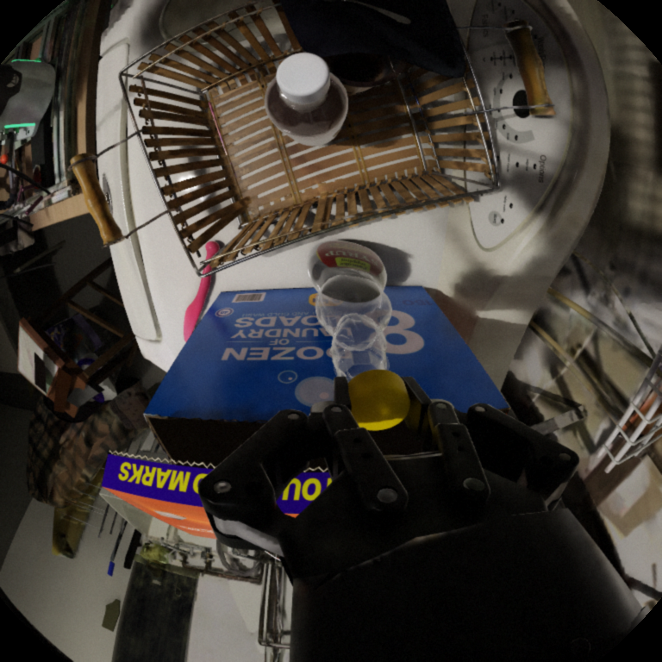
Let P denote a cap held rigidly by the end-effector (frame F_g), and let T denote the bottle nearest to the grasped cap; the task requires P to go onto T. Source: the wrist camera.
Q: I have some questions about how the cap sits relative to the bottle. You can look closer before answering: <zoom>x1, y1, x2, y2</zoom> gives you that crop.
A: <zoom>310, 330, 450, 470</zoom>
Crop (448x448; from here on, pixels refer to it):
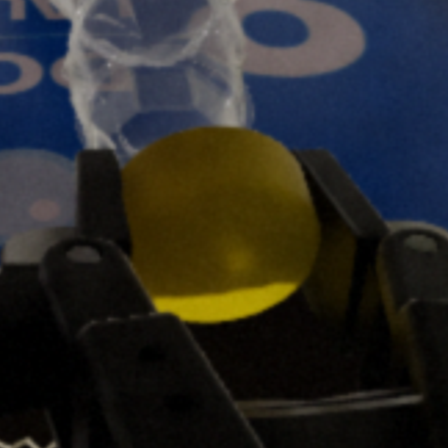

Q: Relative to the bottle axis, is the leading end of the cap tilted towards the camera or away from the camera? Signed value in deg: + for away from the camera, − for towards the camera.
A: -1
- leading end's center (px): (207, 199)
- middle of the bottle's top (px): (165, 165)
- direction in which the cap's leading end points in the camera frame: [-0.03, -0.53, 0.85]
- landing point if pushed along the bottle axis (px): (200, 159)
